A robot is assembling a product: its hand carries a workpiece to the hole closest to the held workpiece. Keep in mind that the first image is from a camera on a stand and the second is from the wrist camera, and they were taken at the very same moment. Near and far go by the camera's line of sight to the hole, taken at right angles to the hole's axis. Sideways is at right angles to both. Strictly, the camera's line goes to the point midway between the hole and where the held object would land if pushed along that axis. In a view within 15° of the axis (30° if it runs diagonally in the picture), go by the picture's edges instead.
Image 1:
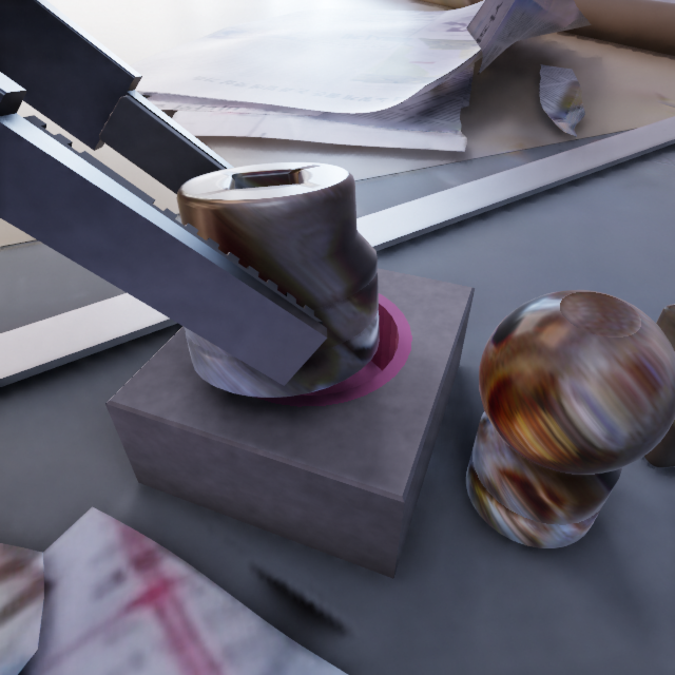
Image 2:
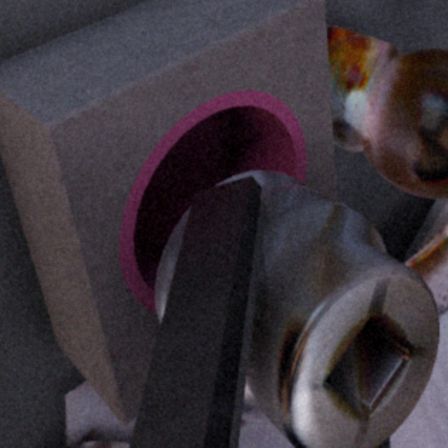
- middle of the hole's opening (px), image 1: (311, 332)
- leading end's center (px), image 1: (286, 345)
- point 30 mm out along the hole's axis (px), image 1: (307, 226)
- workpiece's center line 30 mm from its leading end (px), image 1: (270, 218)
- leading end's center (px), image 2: (243, 265)
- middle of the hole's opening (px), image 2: (222, 205)
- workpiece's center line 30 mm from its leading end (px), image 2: (337, 341)
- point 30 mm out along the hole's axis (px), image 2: (330, 279)
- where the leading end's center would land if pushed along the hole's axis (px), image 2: (226, 253)
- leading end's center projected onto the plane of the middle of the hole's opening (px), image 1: (288, 363)
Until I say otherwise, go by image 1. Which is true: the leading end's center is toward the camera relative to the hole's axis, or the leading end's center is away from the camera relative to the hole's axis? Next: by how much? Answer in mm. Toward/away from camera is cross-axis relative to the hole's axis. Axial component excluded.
toward, 11 mm
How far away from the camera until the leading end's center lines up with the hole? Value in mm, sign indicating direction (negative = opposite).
11
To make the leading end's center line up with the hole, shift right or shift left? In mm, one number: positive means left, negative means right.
-6
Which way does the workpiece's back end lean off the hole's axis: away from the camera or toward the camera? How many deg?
away, 10.6 deg
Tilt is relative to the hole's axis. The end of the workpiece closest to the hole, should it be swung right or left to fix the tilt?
It should be swung left.
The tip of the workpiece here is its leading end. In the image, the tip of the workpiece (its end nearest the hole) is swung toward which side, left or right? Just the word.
right
